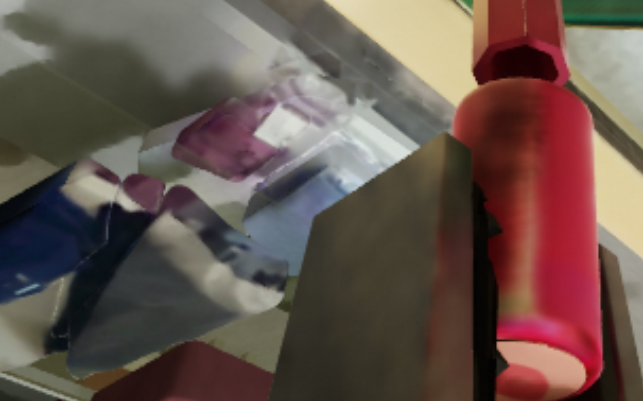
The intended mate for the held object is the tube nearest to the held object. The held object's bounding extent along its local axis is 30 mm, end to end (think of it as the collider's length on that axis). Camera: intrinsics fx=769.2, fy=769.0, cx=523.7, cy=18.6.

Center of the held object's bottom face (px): (523, 122)
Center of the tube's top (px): (521, 73)
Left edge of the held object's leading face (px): (453, 122)
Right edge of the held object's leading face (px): (593, 122)
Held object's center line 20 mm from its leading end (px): (516, 273)
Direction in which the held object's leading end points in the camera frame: [0.03, -0.68, 0.73]
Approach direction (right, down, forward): [-0.04, -0.63, 0.78]
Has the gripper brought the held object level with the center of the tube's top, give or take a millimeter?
No
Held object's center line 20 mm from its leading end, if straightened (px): (531, 266)
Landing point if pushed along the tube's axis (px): (520, 72)
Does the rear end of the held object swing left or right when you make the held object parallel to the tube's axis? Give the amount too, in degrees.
5° right
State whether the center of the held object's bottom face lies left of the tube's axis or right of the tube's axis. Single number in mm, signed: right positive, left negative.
0
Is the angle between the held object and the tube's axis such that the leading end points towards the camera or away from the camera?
Towards
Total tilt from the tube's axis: 6°
